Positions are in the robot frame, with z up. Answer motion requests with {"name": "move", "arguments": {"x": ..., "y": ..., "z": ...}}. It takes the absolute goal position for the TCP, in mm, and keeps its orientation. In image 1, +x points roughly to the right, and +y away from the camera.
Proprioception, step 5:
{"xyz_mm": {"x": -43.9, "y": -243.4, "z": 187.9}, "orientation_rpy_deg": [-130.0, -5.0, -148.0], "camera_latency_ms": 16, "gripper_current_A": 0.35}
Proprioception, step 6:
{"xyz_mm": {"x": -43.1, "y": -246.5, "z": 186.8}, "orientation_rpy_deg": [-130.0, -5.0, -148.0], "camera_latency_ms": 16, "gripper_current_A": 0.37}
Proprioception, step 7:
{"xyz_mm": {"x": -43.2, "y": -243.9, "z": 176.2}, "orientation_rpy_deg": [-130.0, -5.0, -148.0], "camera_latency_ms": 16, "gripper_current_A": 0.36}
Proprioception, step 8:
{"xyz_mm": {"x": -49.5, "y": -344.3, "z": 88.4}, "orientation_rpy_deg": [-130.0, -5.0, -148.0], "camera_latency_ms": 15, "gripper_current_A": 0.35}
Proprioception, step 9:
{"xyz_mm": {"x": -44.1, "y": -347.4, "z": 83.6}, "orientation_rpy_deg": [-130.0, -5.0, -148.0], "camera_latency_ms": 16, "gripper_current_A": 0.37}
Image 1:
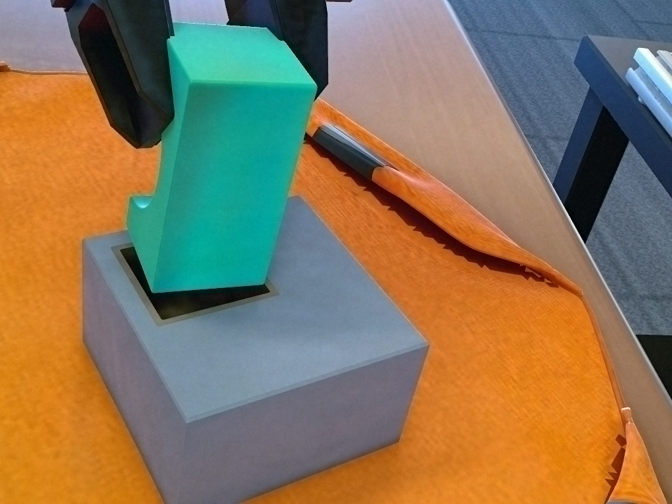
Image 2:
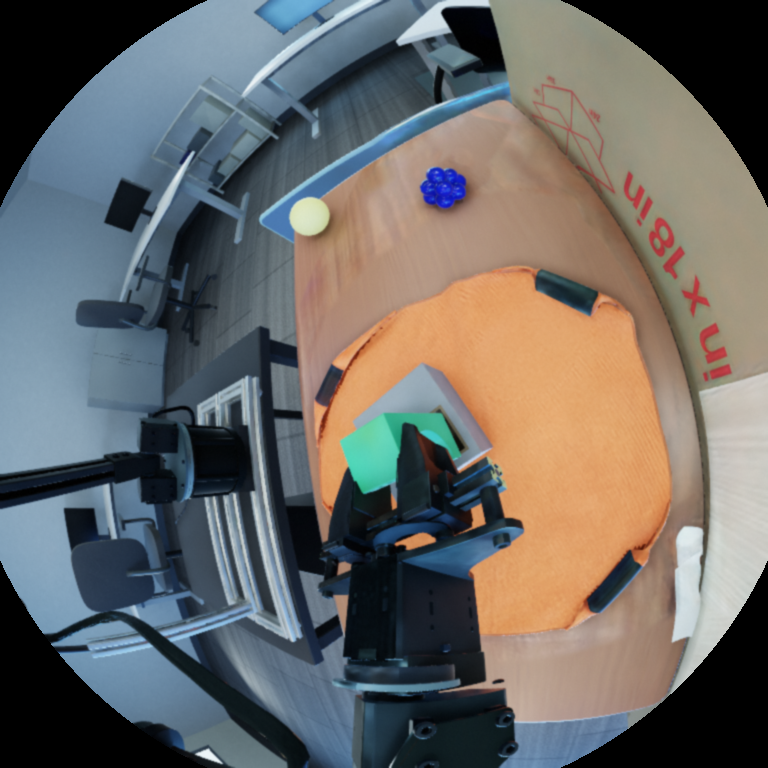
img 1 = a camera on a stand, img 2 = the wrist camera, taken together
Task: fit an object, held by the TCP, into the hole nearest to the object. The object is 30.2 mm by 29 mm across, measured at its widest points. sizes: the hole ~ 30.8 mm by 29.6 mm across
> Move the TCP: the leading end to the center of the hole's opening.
{"name": "move", "arguments": {"x": -43.3, "y": -349.2, "z": 79.7}}
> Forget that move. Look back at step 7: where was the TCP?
{"x": -43.2, "y": -243.9, "z": 176.2}
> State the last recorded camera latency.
16 ms
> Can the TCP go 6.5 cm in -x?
{"name": "move", "arguments": {"x": -109.1, "y": -347.4, "z": 83.6}}
